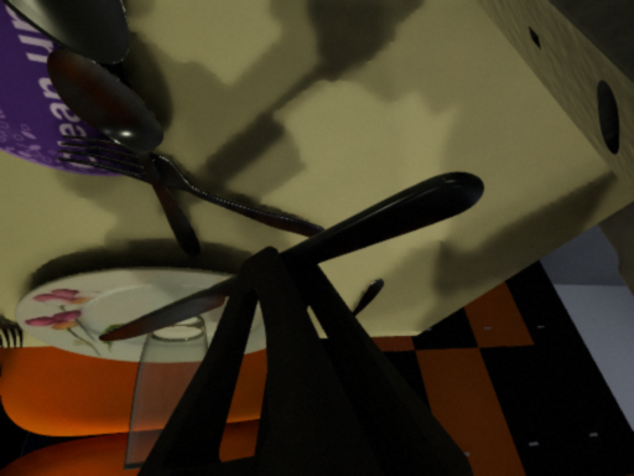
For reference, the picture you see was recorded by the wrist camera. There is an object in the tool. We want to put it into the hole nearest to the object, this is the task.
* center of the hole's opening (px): (608, 121)
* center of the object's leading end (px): (482, 181)
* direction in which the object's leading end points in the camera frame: [0.76, -0.35, -0.54]
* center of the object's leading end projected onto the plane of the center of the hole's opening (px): (597, 122)
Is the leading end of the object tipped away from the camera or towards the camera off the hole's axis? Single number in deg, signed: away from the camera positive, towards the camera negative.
-1.8
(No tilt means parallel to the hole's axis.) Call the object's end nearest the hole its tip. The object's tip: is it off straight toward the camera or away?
Toward, by 1.8°.
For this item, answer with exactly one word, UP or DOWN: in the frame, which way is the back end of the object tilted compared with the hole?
UP
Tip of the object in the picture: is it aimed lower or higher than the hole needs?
lower
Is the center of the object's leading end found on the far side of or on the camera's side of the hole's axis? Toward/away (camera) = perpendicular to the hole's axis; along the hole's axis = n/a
far side
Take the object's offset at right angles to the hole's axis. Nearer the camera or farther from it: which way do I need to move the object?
Nearer the camera.
